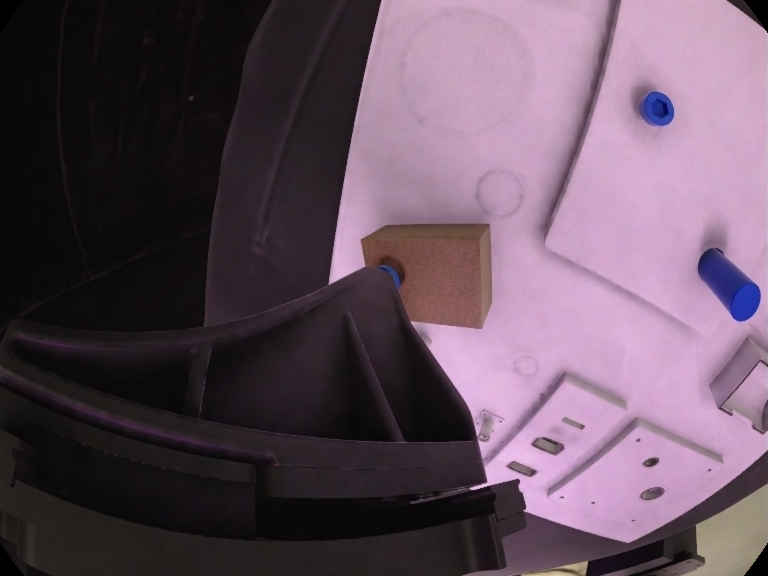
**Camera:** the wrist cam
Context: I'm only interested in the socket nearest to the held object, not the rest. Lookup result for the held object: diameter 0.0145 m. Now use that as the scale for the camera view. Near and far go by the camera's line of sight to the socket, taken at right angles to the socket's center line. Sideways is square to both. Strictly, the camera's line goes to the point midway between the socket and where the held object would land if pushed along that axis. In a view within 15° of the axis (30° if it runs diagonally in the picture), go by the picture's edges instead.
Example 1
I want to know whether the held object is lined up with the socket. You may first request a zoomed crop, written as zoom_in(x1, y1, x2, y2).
zoom_in(340, 220, 440, 320)
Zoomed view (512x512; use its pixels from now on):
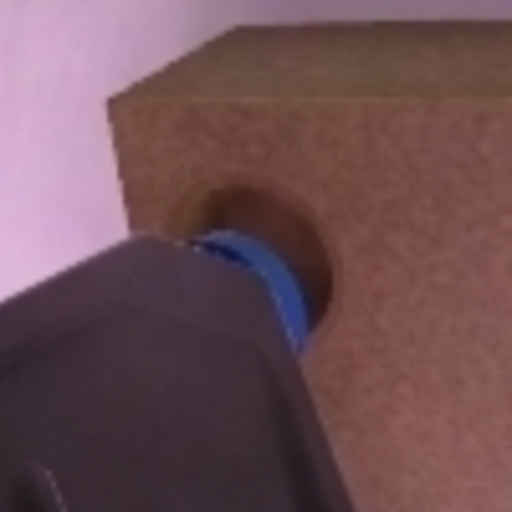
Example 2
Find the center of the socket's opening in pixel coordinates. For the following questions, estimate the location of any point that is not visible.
(251, 268)
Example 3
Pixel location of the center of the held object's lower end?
(238, 315)
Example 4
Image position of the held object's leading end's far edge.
(189, 359)
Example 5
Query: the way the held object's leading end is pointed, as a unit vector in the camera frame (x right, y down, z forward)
[0.60, -0.24, 0.76]
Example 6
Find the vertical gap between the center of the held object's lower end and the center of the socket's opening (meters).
0.0155 m
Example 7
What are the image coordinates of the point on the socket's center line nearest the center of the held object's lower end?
(172, 336)
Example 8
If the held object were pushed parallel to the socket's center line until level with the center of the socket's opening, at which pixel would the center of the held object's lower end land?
(314, 247)
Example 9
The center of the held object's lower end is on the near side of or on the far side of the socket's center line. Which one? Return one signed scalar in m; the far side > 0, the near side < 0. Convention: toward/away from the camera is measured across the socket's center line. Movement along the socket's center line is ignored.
-0.0069
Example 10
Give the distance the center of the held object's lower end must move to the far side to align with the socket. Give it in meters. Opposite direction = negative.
0.0069
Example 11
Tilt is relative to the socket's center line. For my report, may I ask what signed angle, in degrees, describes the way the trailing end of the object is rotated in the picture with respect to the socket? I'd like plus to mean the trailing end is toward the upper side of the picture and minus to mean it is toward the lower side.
+13°
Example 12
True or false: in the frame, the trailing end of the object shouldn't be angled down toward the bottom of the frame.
False
